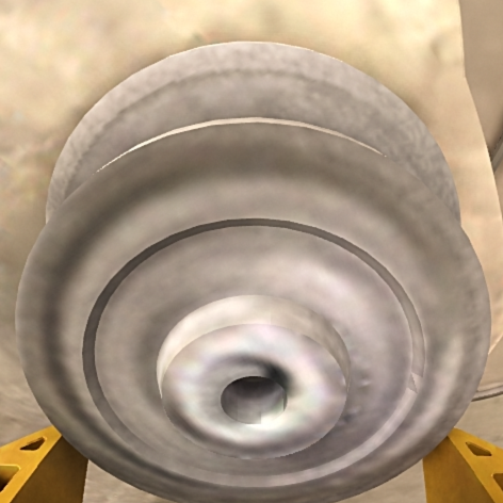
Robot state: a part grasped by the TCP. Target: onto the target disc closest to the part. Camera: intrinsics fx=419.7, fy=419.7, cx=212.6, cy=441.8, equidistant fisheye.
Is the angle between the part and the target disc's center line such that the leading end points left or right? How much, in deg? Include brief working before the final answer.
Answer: Leading end at (253, 359)
10 mm back along its center line: (253, 390)
If it were straight, that would be at (252, 395)
The difference has a component of 1.0 px right
At about 5.13 px/mm, that's 1.0 / 5.13 = 0.2 mm
Its back end leans asin(0.2 / 10) = 1° that way, so its leading end points left
Answer: left, 1°
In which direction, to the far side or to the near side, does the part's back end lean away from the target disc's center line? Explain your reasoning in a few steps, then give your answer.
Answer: Leading end at (253, 359)
10 mm back along its center line: (253, 390)
If it were straight, that would be at (252, 395)
The difference has a component of 4.4 px to the near side
At about 3.27 px/mm, that's 4.4 / 3.27 = 1.3 mm
Its back end leans asin(1.3 / 10) = 7° that way, so its leading end points to the far side
Answer: near side
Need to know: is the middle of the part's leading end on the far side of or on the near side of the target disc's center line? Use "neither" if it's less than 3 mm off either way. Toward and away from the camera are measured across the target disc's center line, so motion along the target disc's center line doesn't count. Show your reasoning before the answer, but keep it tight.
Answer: Leading end at (253, 359), target disc at (252, 267)
Gap along the axis ≈ 19.8 mm
Pushed straight on, it lands at (254, 301)
Its miss has a component of 34.6 px to the far side
Scale that way ≈ 3.39 px/mm
Offset = 34.6 / 3.39 = 10.2 mm
Answer: far side
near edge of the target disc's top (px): (251, 58)
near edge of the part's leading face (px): (256, 117)
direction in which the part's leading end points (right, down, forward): [0.07, -0.76, 0.65]
